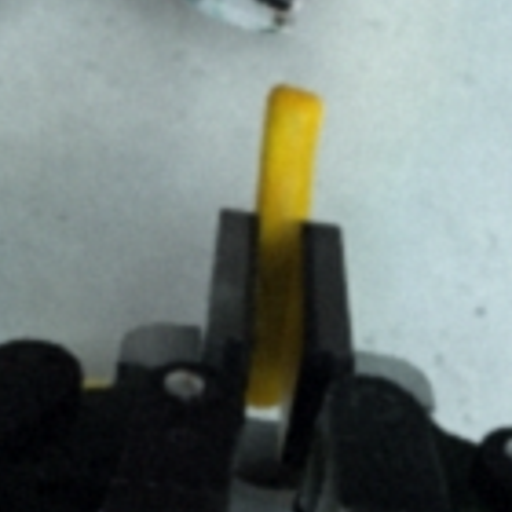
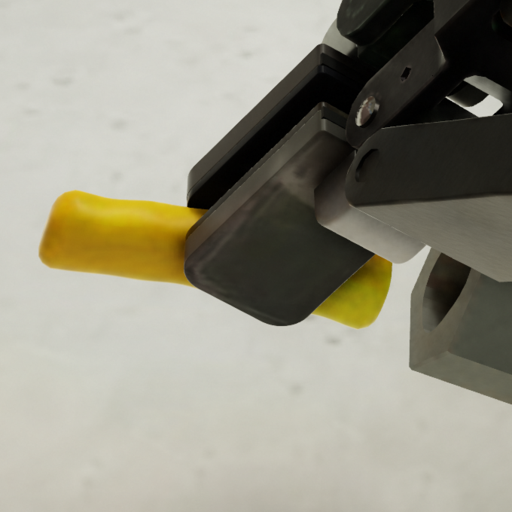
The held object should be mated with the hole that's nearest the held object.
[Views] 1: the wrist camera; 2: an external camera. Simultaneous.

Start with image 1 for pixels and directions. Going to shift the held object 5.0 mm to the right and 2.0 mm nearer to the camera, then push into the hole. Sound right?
No. Tilt the held object's back end 3.0 degrees to the right and 9.4 degrees nearer to the camera, pivoting on its leading end. Then make that move, and push it straight in.
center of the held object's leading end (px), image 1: (250, 400)
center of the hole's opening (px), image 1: (267, 458)
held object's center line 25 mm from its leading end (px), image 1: (272, 259)
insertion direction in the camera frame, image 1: [-0.18, 0.91, 0.37]
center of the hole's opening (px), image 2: (448, 276)
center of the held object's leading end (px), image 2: (386, 289)
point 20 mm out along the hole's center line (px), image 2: (330, 234)
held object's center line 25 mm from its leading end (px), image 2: (227, 259)
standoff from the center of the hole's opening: 9.2 mm
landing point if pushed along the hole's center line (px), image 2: (440, 309)
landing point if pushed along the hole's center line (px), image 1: (241, 446)

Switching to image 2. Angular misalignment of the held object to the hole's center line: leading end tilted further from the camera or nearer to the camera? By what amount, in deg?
nearer, 5.2 degrees

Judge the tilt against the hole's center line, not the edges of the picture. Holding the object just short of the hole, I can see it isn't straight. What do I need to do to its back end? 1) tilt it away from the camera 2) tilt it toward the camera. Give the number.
2

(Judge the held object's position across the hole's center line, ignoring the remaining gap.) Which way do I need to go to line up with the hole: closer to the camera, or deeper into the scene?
Deeper into the scene.
